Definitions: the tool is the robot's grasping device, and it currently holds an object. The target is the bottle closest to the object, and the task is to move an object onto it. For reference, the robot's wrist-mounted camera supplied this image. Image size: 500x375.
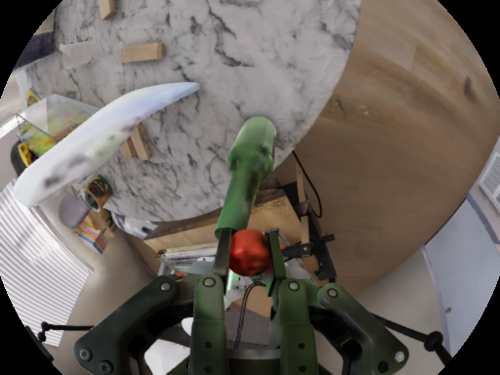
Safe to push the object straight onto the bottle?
Not yet. Tilt the object's back end 6.7° left and 16.4° away from the camera, pivoting on its leading end. Move the object 13.5 mm left and 3.3 mm away from the camera. Then guide it straight on.
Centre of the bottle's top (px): [229, 237]
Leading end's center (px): [248, 243]
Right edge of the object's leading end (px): [267, 246]
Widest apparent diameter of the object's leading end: 38 px
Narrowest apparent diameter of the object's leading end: 28 px
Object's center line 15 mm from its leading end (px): [249, 260]
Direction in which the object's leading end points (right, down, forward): [-0.02, -0.42, 0.91]
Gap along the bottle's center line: 3.9 mm
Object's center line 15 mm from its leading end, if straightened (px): [245, 264]
